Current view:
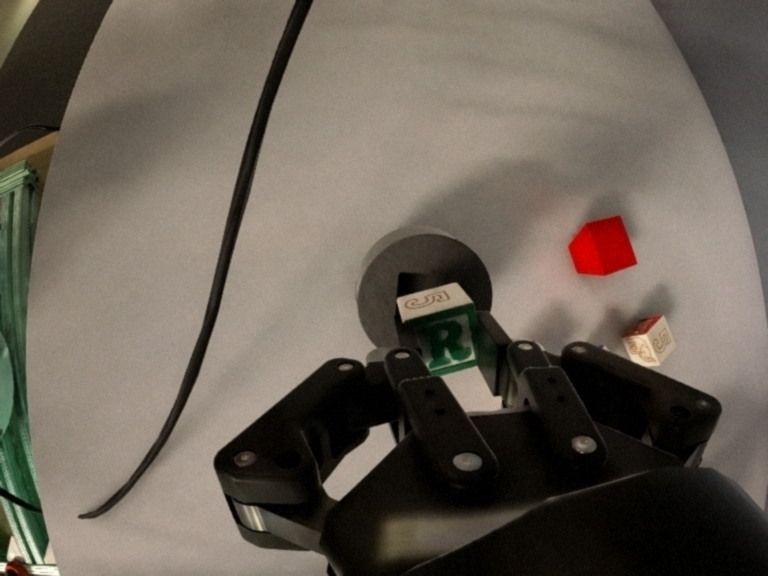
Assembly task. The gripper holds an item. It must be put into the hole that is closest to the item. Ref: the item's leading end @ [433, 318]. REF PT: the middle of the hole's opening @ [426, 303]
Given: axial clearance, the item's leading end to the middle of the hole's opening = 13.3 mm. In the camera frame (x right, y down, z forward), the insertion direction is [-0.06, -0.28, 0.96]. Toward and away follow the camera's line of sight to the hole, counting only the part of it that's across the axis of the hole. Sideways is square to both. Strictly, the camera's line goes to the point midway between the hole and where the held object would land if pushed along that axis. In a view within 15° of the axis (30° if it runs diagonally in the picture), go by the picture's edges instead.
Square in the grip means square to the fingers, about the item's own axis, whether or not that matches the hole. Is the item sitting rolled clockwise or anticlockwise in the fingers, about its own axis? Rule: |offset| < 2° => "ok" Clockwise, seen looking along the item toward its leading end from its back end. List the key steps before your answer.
Across its leading end, its midline runs from [403, 325] to [463, 309]
Square in the fingers, that would run from [402, 319] to [463, 316]
So it's rolled about 13° anticlockwise
Answer: anticlockwise

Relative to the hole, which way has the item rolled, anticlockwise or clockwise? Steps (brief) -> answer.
Across its leading end, its midline runs from [403, 325] to [463, 309]
Matched to the hole, that would run from [402, 316] to [463, 318]
So it's rolled about 18° anticlockwise
Answer: anticlockwise

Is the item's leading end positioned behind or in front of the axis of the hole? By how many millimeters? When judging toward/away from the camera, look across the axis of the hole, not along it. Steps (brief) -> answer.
Leading end at [433, 318], hole at [426, 303]
Gap along the axis ≈ 13.3 mm
Pushed straight in, it lands at [428, 309]
Its miss has a component of 6.1 px away from the viewer
Scale that way ≈ 1.8 px/mm
Offset = 6.1 / 1.8 = 3.4 mm
Answer: behind, 3.4 mm

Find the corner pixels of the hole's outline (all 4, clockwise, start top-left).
[398, 272], [460, 274], [453, 332], [394, 330]

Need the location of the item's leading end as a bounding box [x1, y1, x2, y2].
[395, 281, 468, 352]

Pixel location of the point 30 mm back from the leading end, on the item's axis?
[444, 343]

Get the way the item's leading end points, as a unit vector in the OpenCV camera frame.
[-0.04, -0.28, 0.96]

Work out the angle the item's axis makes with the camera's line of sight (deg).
23°
